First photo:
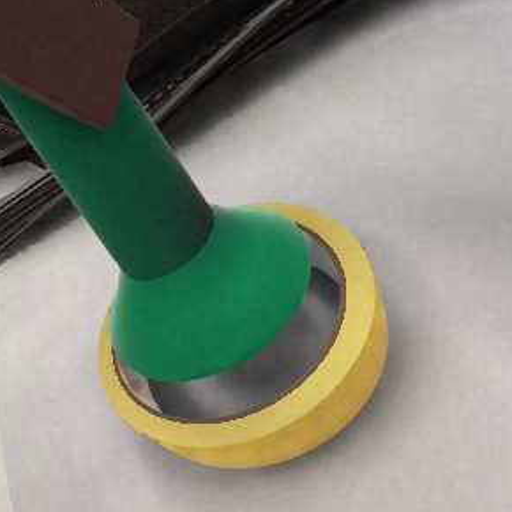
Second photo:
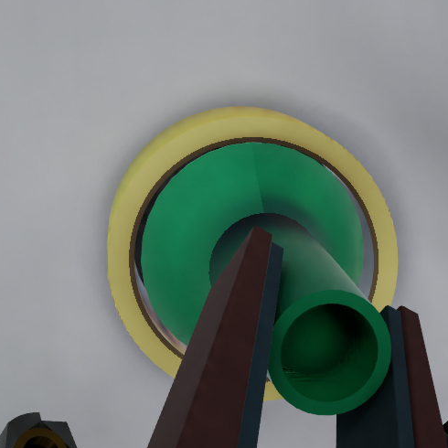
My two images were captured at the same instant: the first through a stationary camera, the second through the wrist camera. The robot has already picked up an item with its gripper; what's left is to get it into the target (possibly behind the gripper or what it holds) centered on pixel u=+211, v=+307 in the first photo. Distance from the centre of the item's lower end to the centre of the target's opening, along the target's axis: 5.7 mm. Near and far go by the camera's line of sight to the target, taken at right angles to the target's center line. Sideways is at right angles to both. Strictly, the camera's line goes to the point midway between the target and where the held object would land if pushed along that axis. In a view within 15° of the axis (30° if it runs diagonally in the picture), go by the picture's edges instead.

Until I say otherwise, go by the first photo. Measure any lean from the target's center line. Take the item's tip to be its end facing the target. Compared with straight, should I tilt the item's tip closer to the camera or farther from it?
Farther from the camera.
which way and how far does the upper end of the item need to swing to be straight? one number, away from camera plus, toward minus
-2°
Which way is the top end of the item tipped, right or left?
It's tipped right.
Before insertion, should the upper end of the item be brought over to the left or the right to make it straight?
left
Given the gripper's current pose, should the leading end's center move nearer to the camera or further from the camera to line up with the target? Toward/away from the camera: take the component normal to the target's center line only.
Nearer
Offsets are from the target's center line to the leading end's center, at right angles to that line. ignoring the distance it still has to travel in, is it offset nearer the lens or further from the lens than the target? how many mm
further from the lens, 4.5 mm
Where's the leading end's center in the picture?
(199,289)
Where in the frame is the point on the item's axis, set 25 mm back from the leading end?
(162,237)
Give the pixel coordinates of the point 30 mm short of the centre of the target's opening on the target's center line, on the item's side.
(165,250)
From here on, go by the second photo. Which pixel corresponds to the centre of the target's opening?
(257,260)
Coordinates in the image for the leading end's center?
(253,253)
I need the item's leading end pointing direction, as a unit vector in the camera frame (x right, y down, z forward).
[-0.12, -0.04, 0.99]
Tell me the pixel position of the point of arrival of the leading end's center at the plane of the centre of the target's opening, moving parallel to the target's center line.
(250,248)
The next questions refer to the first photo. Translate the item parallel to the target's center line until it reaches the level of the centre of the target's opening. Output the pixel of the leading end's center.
(207,298)
